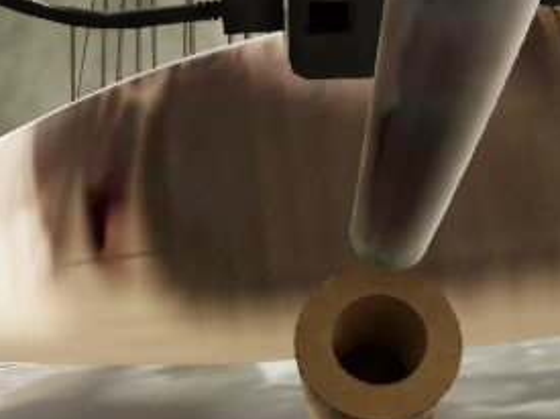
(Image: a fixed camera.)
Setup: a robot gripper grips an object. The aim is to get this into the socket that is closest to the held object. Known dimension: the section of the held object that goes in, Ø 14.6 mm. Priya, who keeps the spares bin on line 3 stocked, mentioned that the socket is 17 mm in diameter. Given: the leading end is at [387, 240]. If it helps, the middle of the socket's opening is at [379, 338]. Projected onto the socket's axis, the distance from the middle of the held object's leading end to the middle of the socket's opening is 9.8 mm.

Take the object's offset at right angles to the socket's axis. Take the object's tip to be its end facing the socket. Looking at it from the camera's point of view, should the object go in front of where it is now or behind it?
front

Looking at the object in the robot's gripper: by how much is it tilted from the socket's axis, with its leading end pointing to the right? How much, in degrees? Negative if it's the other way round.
-6

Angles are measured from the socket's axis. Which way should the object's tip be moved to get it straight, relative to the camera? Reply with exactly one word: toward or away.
away

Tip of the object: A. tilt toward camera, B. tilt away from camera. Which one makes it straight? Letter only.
B
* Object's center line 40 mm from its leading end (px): [451, 30]
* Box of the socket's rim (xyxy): [331, 294, 427, 384]
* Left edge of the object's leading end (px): [349, 232]
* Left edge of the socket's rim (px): [332, 329]
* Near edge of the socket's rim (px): [371, 384]
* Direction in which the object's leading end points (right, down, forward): [-0.07, 0.53, 0.84]
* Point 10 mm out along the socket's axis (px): [384, 314]
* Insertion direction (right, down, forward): [0.05, 0.48, 0.87]
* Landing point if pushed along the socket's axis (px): [382, 269]
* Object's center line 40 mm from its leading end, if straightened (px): [413, 37]
